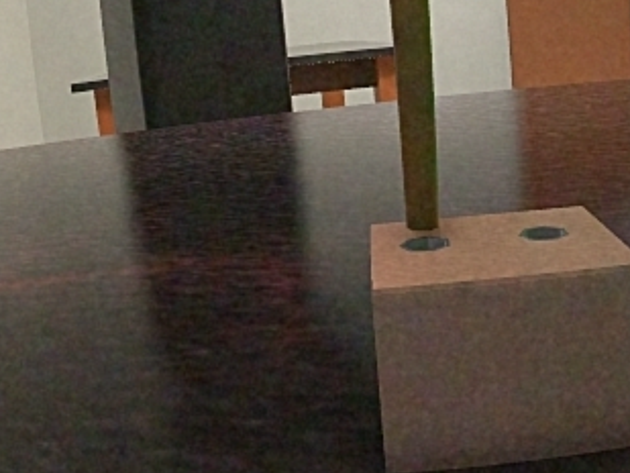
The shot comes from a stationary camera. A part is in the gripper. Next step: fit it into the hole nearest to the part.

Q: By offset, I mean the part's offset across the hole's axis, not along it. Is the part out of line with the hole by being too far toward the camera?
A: No
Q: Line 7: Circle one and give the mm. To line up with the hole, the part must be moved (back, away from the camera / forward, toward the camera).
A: Forward, toward the camera, 5 mm
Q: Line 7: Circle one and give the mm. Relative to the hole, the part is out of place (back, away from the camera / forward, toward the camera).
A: Back, away from the camera, 5 mm
